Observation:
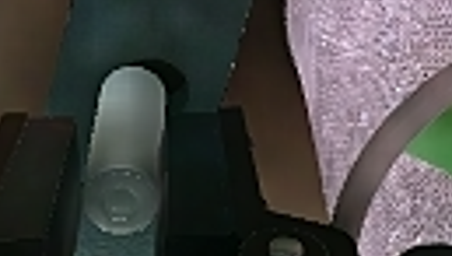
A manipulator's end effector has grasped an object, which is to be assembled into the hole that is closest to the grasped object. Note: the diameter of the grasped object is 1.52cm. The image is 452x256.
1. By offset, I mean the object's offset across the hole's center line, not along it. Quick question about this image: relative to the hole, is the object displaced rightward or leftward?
It's displaced leftward.
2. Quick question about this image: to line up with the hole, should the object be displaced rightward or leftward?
It should be displaced rightward.
